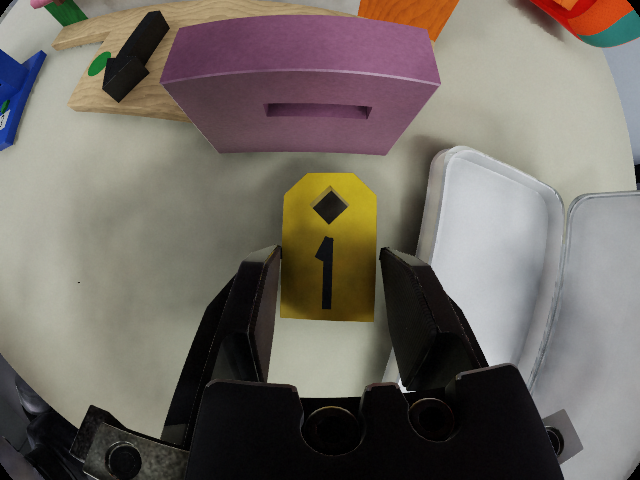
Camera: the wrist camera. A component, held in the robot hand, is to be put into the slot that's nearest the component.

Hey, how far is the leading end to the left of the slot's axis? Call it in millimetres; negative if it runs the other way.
-5
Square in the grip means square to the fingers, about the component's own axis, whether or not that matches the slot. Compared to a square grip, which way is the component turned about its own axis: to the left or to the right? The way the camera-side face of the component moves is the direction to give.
Left
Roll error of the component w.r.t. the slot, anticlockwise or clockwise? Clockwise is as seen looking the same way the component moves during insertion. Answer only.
Anticlockwise
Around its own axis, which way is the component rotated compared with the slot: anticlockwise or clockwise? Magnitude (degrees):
8.9° anticlockwise
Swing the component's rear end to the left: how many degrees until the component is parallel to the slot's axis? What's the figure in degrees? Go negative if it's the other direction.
-0.9
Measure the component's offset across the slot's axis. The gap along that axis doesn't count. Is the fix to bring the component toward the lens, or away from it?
Toward the lens, 20 mm.
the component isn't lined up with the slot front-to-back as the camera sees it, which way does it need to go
forward, toward the camera
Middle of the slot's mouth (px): (317, 110)
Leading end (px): (330, 175)
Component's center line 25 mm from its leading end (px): (329, 237)
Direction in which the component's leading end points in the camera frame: [0.03, -1.00, 0.07]
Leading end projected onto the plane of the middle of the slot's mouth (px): (330, 134)
